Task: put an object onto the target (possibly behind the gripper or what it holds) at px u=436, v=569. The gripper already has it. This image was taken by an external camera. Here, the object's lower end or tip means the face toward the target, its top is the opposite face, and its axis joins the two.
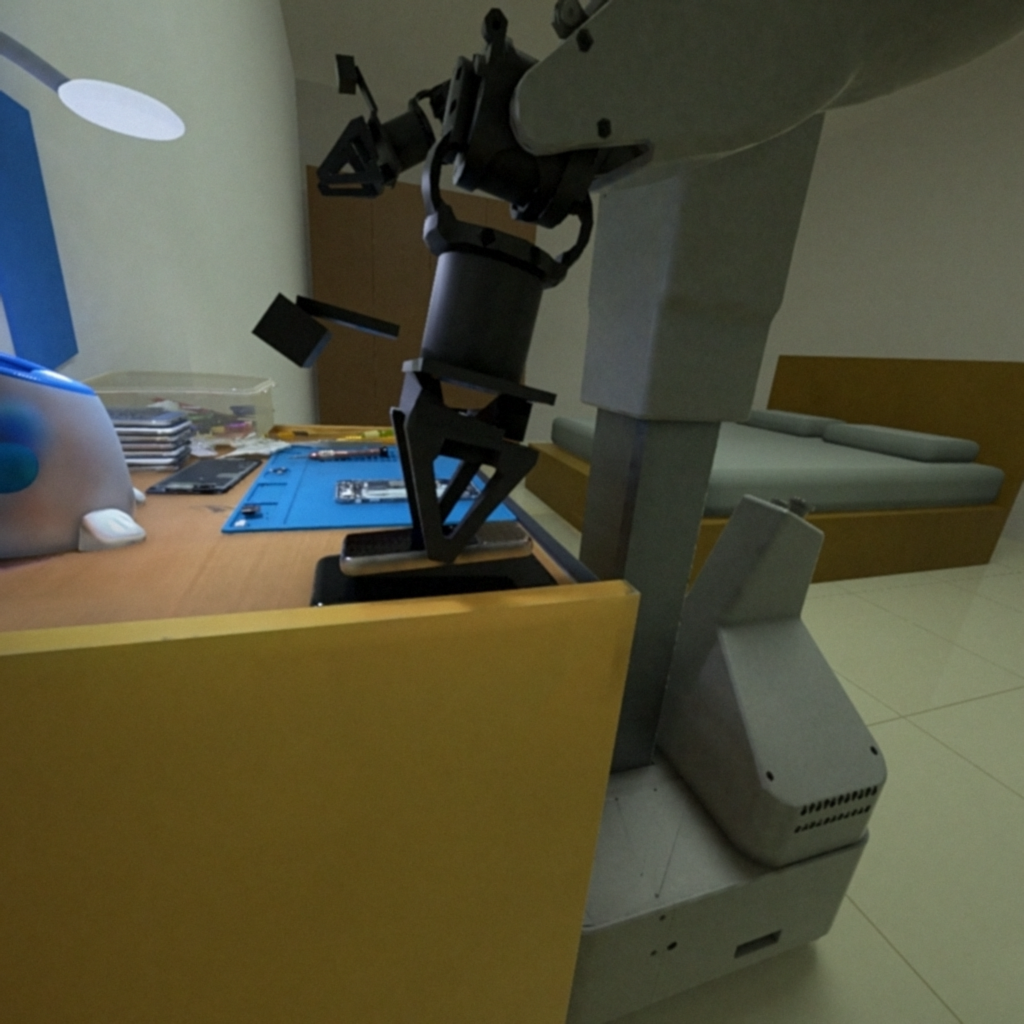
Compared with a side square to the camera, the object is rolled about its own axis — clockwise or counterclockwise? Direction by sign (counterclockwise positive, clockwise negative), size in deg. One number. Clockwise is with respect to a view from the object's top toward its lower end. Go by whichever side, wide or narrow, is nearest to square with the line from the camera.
7
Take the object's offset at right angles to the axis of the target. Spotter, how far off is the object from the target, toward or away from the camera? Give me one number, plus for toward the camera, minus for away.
+4.4 mm
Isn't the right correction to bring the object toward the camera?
No
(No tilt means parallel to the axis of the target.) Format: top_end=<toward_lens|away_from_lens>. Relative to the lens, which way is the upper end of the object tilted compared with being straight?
top_end=away_from_lens
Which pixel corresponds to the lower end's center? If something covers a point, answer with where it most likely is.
[438, 553]
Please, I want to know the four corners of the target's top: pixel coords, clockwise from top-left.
[317, 554], [525, 542], [563, 585], [309, 608]
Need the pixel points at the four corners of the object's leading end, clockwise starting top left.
[345, 550], [513, 533], [534, 556], [343, 578]
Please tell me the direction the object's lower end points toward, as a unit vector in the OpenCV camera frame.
[0.00, 0.96, 0.29]
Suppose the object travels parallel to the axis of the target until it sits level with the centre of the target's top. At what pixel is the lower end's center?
[438, 572]
